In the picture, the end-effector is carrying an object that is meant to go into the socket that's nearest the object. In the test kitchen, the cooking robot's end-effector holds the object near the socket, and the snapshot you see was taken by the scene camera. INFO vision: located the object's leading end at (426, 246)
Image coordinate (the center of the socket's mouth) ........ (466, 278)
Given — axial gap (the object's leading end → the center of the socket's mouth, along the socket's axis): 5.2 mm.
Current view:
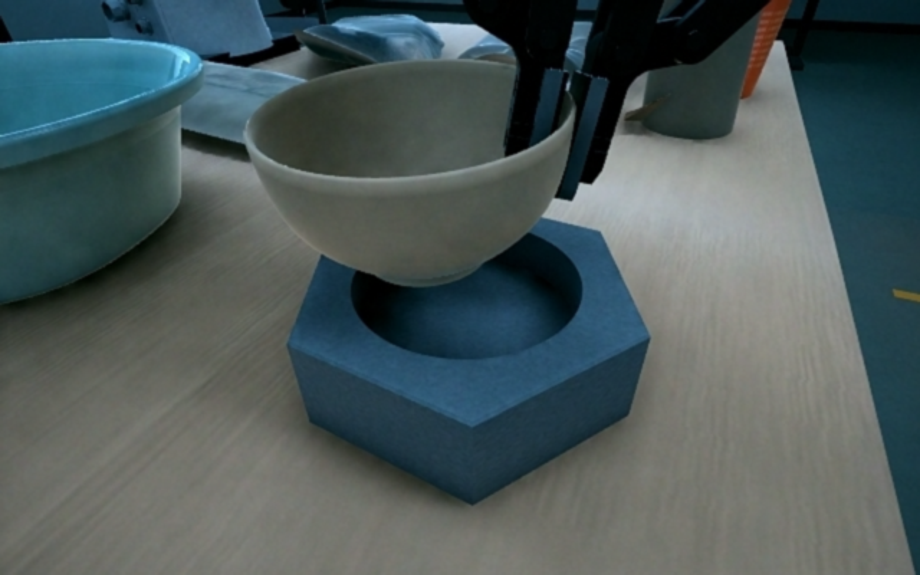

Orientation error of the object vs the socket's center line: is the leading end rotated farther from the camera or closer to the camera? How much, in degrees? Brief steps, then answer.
Leading end at (426, 246)
50 mm back along its center line: (411, 114)
If it were straight, that would be at (418, 111)
The difference has a component of 2.4 px closer to the camera
At about 1.0 px/mm, that's 2.4 / 1.0 = 2.4 mm
Its top leans asin(2.4 / 50) = 3° that way, so its leading end points farther from the camera
Answer: 3 degrees farther
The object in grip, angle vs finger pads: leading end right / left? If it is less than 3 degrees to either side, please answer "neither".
Right
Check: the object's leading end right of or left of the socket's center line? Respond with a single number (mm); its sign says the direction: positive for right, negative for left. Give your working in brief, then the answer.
Leading end at (426, 246), socket at (466, 278)
Gap along the axis ≈ 5.2 mm
Pushed straight in, it lands at (427, 257)
Its miss has a component of 37.8 px left
Scale that way ≈ 2.7 px/mm
Offset = 37.8 / 2.7 = 14.0 mm
Answer: -14.0
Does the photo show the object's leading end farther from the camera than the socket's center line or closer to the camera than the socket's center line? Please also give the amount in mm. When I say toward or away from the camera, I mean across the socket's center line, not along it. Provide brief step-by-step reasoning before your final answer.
Leading end at (426, 246), socket at (466, 278)
Gap along the axis ≈ 5.2 mm
Pushed straight in, it lands at (427, 257)
Its miss has a component of 21.8 px farther from the camera
Scale that way ≈ 1.52 px/mm
Offset = 21.8 / 1.52 = 14.3 mm
Answer: 14.3 mm farther
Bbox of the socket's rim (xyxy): [351, 222, 582, 359]
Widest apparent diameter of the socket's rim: 231 px
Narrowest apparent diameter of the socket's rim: 137 px
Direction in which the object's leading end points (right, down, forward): [0.05, 0.77, 0.63]
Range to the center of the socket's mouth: 18.0 cm
